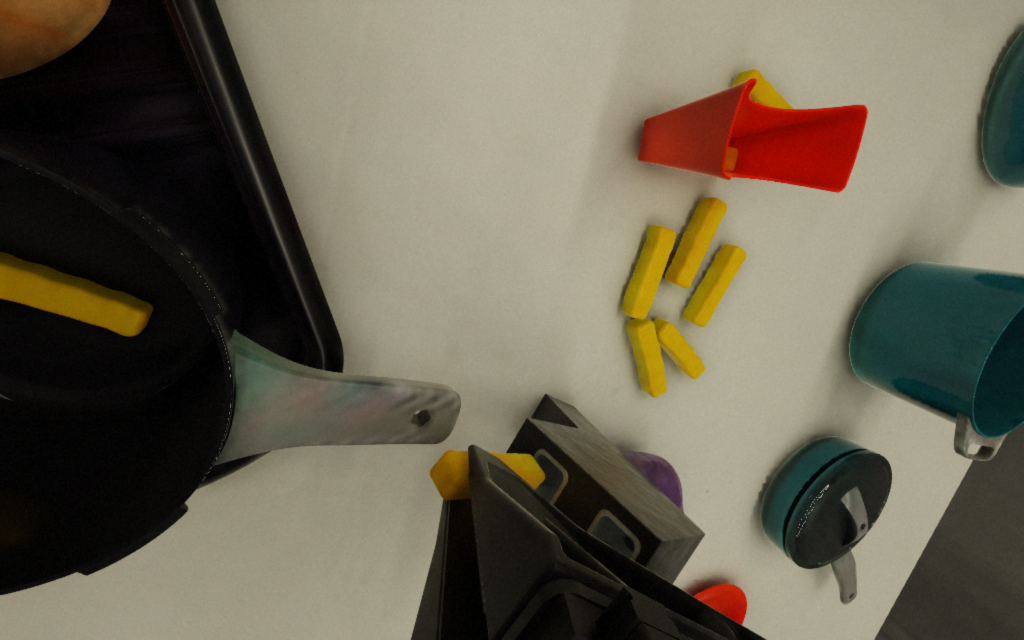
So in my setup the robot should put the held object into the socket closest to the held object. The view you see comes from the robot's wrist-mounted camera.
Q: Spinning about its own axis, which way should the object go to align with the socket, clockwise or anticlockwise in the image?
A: It should go anticlockwise.
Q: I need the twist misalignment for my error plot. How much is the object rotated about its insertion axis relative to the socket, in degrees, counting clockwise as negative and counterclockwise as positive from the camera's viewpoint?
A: -11°
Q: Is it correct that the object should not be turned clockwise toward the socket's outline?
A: Yes
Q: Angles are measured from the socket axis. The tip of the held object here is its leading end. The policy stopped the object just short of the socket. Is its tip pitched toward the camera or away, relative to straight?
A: Its tip is pitched away from the camera.
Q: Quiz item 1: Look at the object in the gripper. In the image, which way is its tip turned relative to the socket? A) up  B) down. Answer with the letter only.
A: A
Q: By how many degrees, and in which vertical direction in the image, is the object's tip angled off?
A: 2° up
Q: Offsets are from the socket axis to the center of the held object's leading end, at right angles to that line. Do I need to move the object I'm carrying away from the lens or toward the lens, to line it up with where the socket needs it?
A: I need to move it toward the lens.
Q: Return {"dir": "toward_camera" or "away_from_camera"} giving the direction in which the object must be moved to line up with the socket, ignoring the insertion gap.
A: {"dir": "toward_camera"}
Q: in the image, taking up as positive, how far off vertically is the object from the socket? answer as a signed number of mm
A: +2 mm
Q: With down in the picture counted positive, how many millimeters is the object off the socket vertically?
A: -2 mm
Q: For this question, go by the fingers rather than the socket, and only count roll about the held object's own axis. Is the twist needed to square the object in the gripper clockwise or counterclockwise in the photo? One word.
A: counterclockwise
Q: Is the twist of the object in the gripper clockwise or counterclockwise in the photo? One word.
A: clockwise
